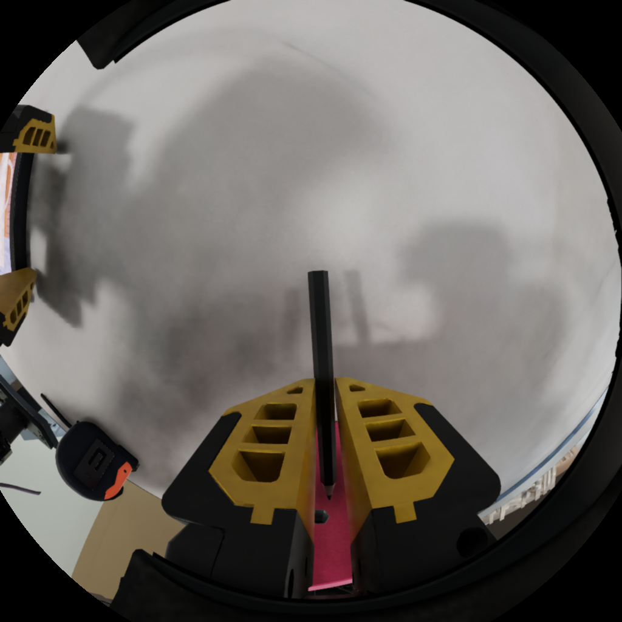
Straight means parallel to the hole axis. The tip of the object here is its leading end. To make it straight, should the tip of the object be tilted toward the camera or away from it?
The tip should be tilted 18° away from the camera.

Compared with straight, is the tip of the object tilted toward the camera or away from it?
The tip is tilted 18° toward the camera.

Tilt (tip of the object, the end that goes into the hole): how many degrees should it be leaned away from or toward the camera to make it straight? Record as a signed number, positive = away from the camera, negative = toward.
18°

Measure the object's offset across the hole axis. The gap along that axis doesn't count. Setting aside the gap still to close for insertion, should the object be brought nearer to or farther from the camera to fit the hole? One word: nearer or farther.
nearer

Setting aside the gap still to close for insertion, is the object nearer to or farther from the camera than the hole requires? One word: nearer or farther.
farther

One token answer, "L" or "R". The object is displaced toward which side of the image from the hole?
R

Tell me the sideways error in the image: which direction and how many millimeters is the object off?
Right, 2.9 mm

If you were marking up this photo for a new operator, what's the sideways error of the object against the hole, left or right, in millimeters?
Right, 2.9 mm

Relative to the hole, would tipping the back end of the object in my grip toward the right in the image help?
Yes
